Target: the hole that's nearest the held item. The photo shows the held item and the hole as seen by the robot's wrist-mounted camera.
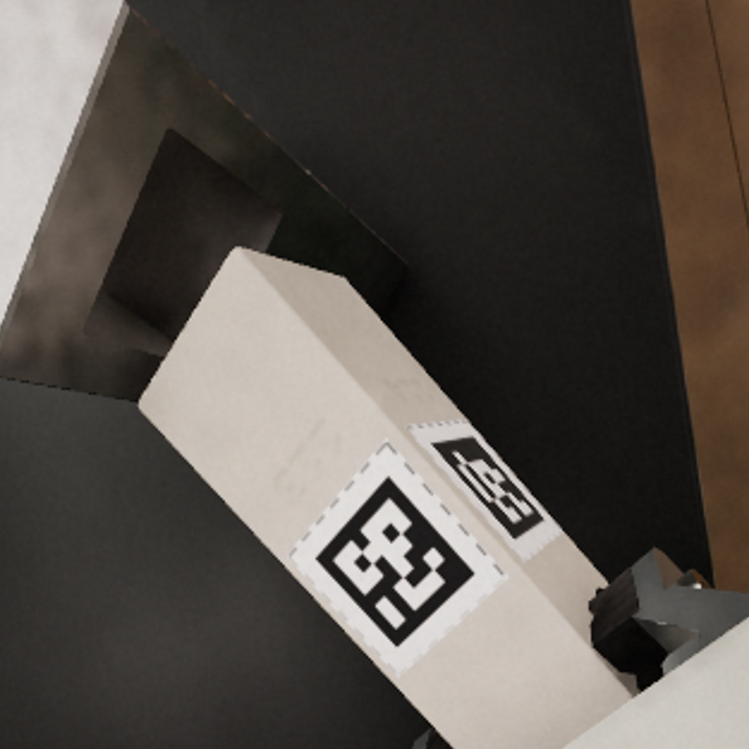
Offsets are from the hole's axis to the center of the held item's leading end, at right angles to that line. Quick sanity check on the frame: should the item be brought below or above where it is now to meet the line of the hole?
Above

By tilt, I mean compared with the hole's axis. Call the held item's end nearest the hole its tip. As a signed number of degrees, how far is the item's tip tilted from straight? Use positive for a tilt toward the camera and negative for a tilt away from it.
+4°

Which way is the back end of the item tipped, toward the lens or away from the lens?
Away from the lens

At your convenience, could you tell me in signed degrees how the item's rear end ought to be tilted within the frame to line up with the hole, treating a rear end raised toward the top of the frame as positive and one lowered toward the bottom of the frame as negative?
+12°

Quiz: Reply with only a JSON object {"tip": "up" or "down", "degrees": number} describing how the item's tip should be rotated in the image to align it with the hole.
{"tip": "down", "degrees": 12}

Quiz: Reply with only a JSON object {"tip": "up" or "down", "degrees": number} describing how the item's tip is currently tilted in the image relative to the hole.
{"tip": "up", "degrees": 12}

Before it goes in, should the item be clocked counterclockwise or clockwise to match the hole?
clockwise
